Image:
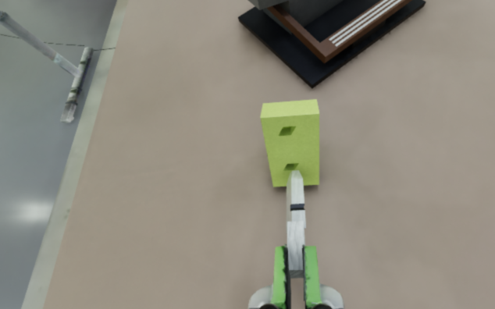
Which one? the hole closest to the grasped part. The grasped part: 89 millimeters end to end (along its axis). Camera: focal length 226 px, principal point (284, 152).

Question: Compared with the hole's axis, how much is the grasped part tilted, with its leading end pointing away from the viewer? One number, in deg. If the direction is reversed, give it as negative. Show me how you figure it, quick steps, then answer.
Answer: If it were straight, the grasped part would be seen about 44° from end-on
It's seen about 47° from end-on
Its back end leans 47 - 44 = 3° away from the viewer, so its leading end points toward the viewer
Answer: -3
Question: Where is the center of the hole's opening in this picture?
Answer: (290, 167)
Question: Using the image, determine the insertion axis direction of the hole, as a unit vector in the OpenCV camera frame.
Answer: [0.02, -0.64, 0.77]
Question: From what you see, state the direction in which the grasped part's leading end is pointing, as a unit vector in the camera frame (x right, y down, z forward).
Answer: [0.01, -0.68, 0.74]
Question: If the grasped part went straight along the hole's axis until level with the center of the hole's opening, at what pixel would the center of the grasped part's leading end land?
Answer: (294, 167)
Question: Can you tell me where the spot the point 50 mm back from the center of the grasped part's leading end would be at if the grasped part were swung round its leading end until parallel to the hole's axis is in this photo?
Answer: (295, 218)
